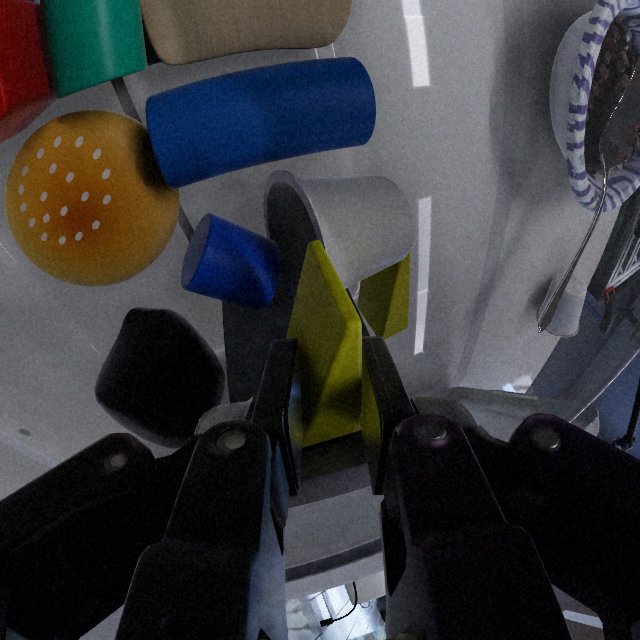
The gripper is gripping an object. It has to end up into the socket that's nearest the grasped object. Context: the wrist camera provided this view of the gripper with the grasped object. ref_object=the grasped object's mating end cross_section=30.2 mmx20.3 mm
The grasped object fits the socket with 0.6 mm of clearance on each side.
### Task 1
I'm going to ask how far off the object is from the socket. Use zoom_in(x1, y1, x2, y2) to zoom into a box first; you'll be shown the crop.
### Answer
zoom_in(180, 230, 470, 520)
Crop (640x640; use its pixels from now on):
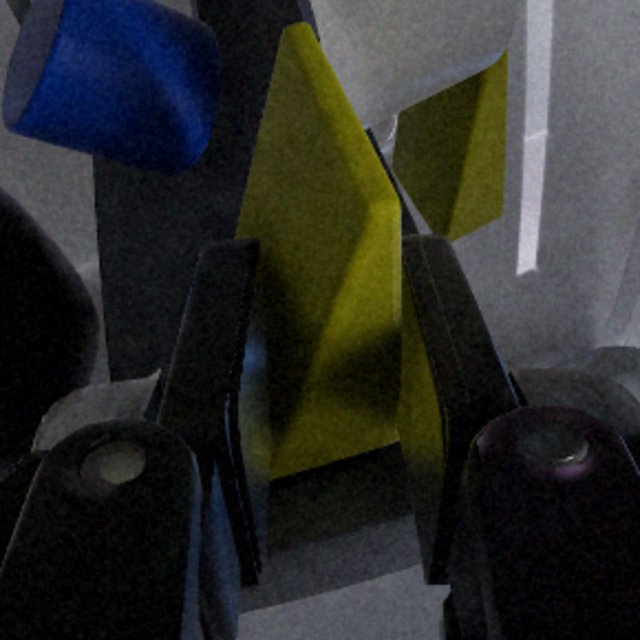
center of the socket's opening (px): (288, 382)
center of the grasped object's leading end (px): (303, 372)
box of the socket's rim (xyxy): [199, 278, 392, 500]
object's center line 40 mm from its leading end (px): (251, 176)
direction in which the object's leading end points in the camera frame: [0.13, 0.68, 0.73]
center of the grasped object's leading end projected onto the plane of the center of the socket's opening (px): (304, 376)
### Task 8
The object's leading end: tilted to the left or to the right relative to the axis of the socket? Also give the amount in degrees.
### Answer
left, 0.6°
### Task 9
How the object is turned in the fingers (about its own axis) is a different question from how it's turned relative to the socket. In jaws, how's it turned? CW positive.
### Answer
-13.5°
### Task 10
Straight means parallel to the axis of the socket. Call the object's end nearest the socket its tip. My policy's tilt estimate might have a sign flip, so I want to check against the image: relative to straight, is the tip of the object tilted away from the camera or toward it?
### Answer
The tip is tilted toward the camera.
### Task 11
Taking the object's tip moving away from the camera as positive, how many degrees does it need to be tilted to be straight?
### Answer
1.8°
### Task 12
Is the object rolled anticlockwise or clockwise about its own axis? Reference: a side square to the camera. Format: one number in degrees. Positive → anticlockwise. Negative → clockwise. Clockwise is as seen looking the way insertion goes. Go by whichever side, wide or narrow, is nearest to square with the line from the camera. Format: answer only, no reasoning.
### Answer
+1.8
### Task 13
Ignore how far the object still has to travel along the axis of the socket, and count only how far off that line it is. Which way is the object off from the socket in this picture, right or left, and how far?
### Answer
Right, 2.5 mm
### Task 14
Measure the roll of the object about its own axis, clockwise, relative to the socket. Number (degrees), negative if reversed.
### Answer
-1.0
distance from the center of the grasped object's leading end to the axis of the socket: 2.5 mm
